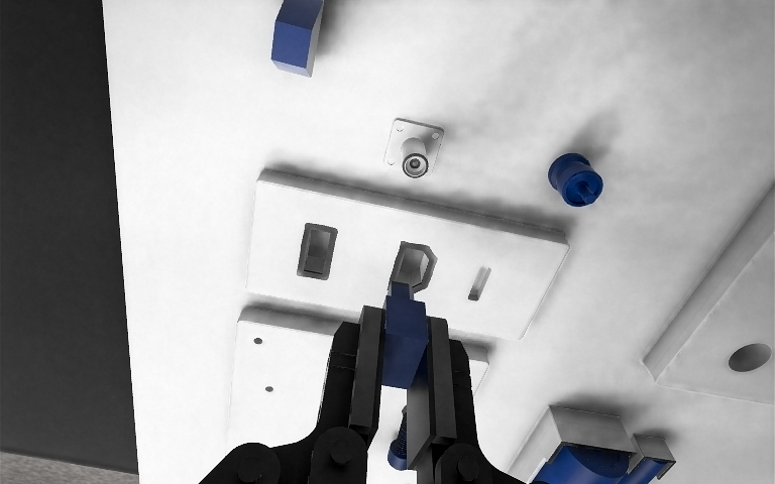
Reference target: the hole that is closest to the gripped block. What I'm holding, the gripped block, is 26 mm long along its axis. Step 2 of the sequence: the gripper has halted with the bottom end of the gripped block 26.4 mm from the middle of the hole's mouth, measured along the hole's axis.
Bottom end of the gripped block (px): (397, 302)
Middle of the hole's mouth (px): (412, 270)
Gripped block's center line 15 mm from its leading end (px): (397, 334)
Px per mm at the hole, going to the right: 2.6
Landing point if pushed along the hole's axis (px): (395, 257)
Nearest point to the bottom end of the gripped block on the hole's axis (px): (416, 316)

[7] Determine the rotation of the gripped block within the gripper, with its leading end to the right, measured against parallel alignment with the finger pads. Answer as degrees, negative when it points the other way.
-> 0

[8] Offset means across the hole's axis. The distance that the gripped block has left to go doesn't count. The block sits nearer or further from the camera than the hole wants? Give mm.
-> Nearer, 6.5 mm.

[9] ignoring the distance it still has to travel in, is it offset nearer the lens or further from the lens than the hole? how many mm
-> nearer the lens, 6.5 mm
